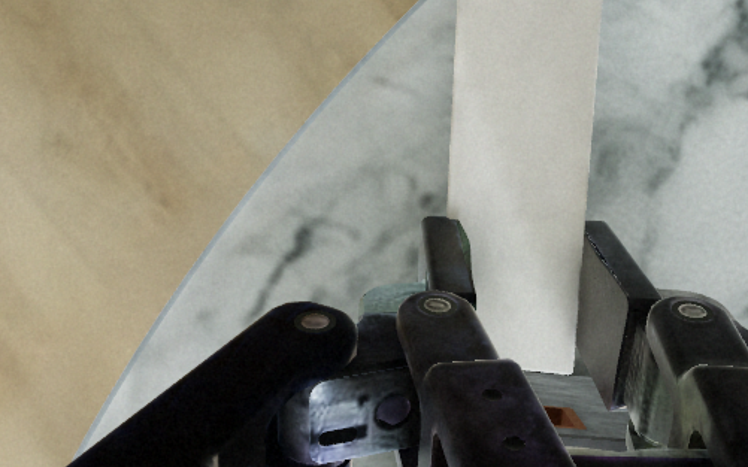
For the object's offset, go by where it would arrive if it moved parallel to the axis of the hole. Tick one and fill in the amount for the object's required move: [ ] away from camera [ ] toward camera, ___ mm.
Away from camera, 7 mm
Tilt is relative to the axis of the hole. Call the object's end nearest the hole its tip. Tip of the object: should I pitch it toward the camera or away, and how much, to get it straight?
Toward, 6°
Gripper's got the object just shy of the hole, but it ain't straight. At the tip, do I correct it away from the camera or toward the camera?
Toward
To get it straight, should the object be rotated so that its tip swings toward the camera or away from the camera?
Toward the camera
